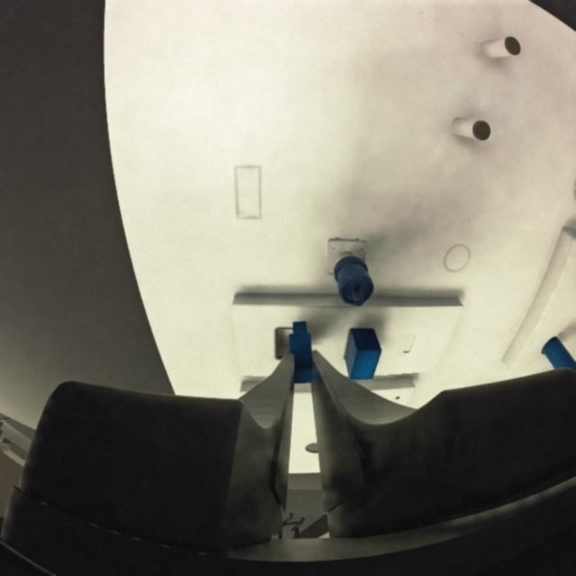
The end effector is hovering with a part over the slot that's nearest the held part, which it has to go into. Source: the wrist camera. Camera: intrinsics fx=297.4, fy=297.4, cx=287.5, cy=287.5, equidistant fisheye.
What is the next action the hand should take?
Twist the part 8° clockwise, as seen from its back end. Move the part 0.73 cm left and 0.63 cm away from the camera. Then guide it straight in.
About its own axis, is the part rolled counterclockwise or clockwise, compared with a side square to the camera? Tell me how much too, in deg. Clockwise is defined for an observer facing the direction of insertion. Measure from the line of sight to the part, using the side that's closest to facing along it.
3° counterclockwise
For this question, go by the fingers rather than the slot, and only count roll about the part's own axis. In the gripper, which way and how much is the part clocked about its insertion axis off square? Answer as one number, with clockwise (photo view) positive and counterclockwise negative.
-6°
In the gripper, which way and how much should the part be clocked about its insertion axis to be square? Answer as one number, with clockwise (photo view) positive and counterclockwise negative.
6°
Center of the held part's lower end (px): [301, 335]
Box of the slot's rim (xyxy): [277, 329, 295, 358]
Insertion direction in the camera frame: [-0.01, -0.55, 0.83]
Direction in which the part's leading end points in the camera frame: [0.01, -0.54, 0.84]
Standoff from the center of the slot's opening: 0.03 cm
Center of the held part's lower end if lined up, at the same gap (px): [286, 345]
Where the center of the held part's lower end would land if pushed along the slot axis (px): [301, 334]
